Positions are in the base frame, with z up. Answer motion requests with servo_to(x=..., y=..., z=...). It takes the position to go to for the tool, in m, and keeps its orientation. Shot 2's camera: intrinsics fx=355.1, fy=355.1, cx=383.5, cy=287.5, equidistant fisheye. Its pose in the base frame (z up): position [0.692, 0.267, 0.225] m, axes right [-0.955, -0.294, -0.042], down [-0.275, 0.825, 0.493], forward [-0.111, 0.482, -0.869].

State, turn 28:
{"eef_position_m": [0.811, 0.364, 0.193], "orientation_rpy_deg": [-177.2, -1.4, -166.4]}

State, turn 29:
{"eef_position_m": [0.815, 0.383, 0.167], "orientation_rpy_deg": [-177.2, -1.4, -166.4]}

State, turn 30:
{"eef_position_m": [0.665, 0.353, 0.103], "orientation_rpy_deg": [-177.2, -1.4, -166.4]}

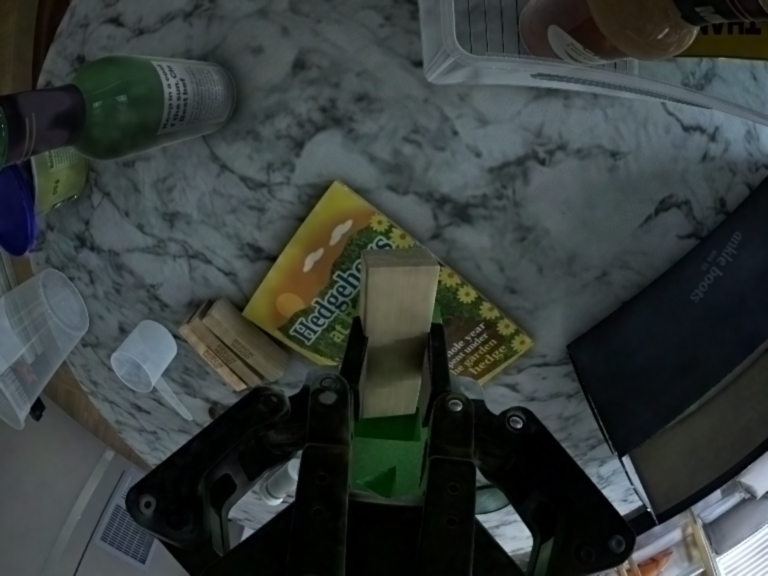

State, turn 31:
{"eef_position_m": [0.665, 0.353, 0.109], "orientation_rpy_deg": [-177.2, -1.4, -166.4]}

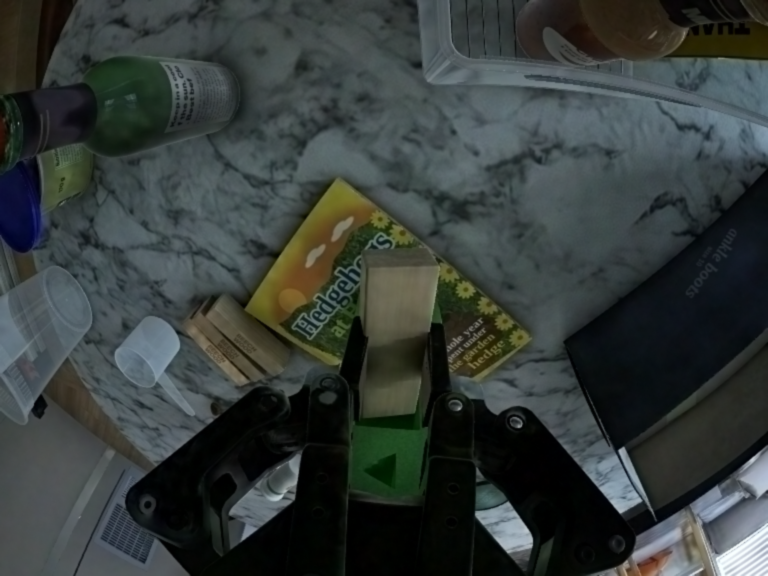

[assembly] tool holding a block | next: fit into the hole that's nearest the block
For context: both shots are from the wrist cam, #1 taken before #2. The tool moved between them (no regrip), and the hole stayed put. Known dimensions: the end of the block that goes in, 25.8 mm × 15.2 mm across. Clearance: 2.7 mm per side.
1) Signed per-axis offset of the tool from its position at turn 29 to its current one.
[-0.150, -0.030, -0.058]
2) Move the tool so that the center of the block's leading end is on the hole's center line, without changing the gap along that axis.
servo_to(x=0.665, y=0.353, z=0.112)
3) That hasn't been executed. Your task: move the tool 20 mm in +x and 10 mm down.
servo_to(x=0.685, y=0.353, z=0.099)
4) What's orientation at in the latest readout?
[-177.2, -1.4, -166.4]
